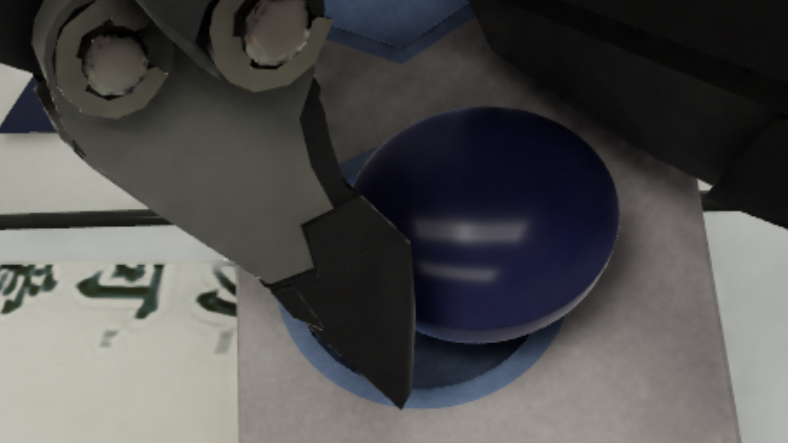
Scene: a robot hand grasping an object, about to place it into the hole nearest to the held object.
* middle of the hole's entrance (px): (416, 268)
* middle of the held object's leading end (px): (473, 237)
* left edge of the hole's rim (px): (295, 257)
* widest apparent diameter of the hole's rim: 257 px
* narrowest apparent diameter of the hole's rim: 231 px
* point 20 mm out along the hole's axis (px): (418, 212)
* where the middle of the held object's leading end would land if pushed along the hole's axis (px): (469, 254)
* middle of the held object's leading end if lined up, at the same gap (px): (417, 253)

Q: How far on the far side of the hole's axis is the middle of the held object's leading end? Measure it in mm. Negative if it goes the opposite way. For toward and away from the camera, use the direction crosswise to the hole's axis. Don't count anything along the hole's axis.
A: 2.7

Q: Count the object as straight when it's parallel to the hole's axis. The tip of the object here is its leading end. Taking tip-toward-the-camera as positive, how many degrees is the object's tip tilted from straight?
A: 8 degrees

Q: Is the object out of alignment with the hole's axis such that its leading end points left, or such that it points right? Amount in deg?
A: right, 2°

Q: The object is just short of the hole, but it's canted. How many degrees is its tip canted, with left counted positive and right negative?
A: -2°
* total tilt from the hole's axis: 8°
